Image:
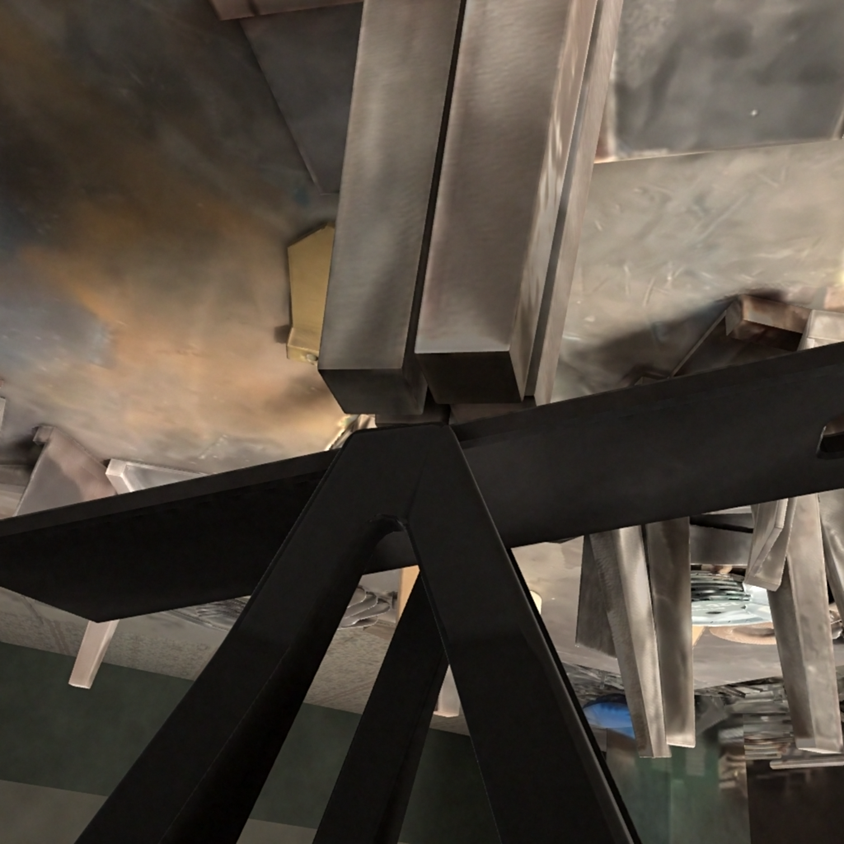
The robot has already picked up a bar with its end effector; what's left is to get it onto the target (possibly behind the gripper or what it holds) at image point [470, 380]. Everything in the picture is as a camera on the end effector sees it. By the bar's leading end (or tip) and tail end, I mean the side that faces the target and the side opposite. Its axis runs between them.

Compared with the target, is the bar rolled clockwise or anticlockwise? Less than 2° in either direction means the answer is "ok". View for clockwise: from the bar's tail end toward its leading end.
ok
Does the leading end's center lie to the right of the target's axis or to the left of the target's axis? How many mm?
4.4 mm left
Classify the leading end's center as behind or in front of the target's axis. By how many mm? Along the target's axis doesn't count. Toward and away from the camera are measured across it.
4.2 mm behind
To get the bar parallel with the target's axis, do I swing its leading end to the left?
no
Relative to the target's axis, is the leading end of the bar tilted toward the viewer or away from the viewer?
away
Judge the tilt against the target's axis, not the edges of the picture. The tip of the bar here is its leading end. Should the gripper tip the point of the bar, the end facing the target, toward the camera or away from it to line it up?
Toward the camera
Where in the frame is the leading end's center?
(427, 492)
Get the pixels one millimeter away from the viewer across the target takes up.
3.1
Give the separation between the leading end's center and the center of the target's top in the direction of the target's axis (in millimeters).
20.1
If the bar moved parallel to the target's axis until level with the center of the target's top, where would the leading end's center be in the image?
(443, 389)
